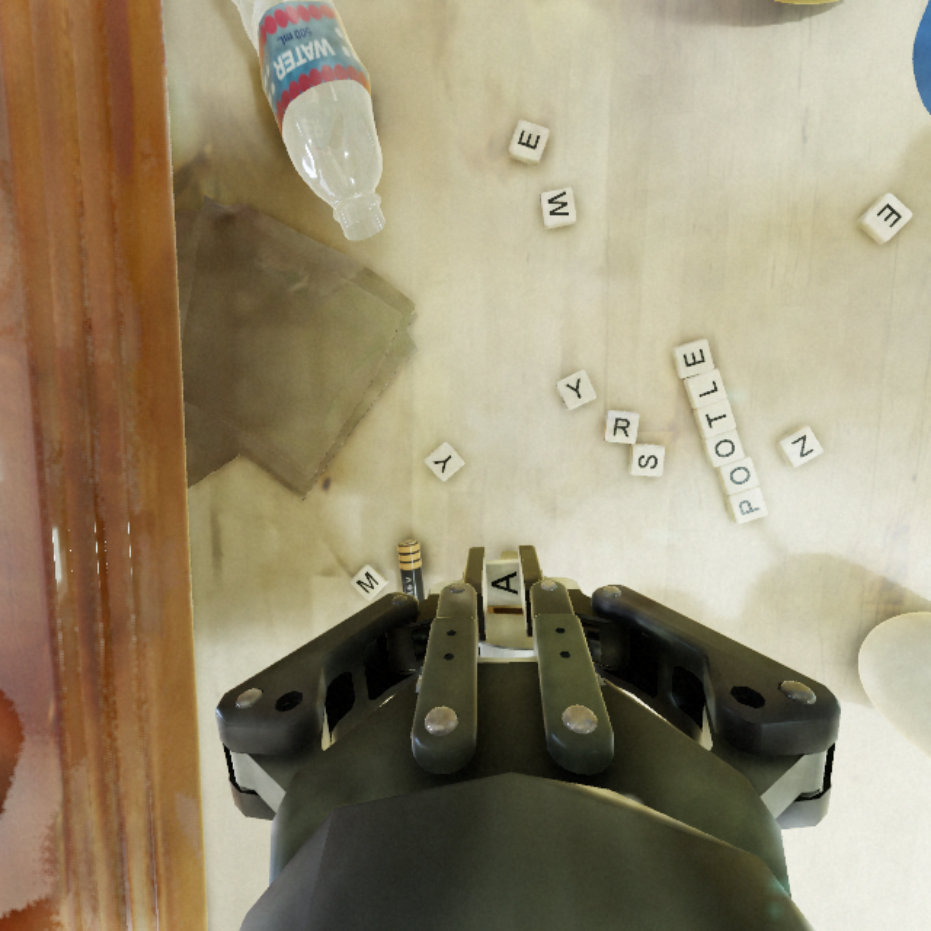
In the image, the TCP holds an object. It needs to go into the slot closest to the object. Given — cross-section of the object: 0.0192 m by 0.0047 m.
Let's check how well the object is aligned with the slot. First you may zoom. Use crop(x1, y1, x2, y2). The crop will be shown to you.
crop(430, 510, 580, 660)
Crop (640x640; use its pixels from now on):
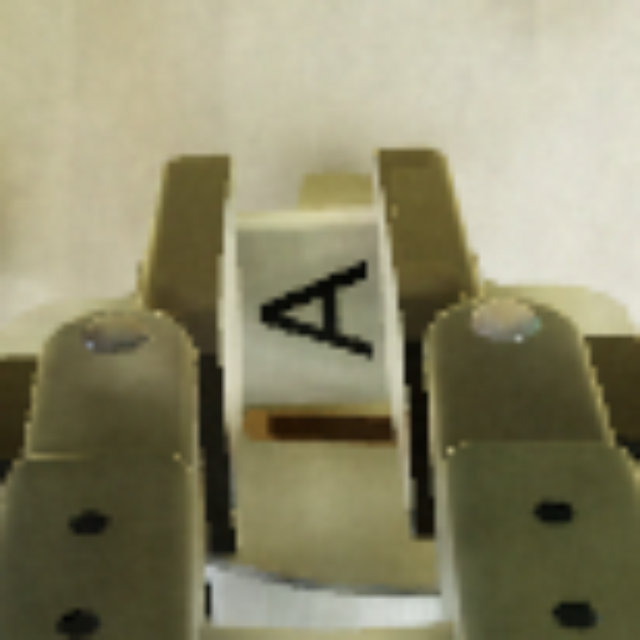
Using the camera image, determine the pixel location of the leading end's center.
(315, 396)
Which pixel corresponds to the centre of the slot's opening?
(366, 429)
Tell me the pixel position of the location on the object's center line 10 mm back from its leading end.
(310, 303)
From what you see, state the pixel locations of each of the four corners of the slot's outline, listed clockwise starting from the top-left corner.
(268, 413), (462, 420), (468, 445), (267, 438)
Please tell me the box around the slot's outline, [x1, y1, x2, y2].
[267, 413, 468, 445]
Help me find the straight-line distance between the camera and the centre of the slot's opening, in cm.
18.9 cm
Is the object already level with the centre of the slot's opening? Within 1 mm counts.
No
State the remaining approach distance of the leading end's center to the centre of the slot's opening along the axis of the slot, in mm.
3.4 mm
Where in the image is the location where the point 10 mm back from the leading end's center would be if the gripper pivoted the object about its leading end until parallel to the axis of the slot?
(315, 302)
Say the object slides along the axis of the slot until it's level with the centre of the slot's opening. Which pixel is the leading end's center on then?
(314, 428)
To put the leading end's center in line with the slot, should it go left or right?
Right
